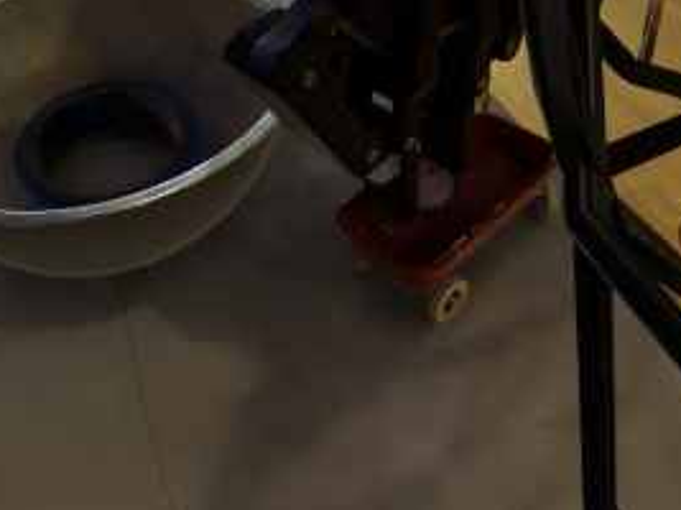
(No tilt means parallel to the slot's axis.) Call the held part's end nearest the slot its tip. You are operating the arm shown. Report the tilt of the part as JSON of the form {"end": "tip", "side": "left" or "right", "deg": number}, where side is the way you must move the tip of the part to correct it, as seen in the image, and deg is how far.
{"end": "tip", "side": "left", "deg": 4}

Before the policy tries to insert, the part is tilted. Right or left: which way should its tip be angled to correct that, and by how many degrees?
Left, 4 degrees

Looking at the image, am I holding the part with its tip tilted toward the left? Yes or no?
No

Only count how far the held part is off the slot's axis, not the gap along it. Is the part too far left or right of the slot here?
left

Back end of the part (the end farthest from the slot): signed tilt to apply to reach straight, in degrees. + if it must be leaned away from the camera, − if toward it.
4°

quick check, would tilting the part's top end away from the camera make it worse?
no

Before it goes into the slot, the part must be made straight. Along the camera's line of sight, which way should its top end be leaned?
Away from the camera

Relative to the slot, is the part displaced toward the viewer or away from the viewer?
Toward the viewer
